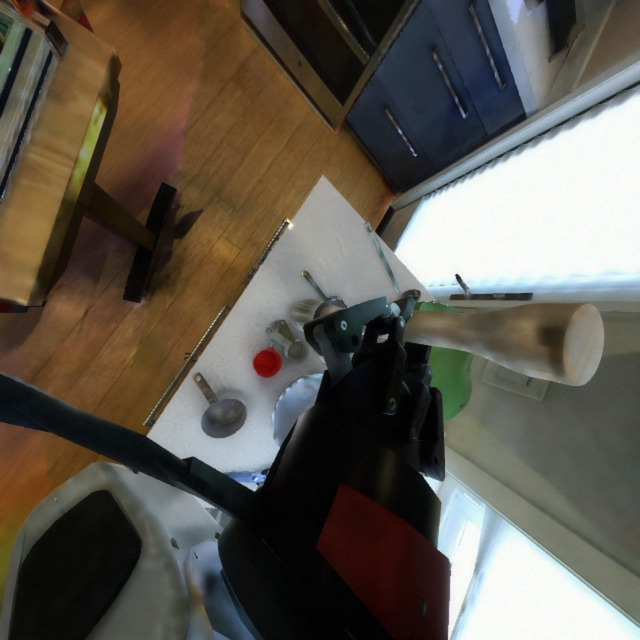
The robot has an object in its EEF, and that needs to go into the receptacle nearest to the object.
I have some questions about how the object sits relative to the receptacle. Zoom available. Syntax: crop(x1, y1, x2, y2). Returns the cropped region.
crop(280, 270, 380, 370)
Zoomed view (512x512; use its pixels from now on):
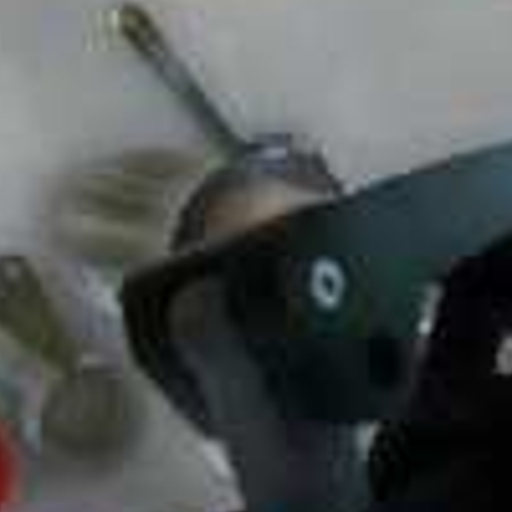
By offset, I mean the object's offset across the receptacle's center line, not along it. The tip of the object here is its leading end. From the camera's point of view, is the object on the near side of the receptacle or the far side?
The near side.
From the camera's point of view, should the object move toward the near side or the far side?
Toward the far side.
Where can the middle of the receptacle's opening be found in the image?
[270, 260]
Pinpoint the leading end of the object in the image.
[259, 239]
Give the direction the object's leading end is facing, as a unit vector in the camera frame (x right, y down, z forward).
[-0.34, -0.06, 0.94]
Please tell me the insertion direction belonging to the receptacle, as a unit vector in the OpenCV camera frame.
[-0.42, -0.10, 0.90]
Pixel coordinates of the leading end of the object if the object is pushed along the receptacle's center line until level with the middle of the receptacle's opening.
[254, 238]
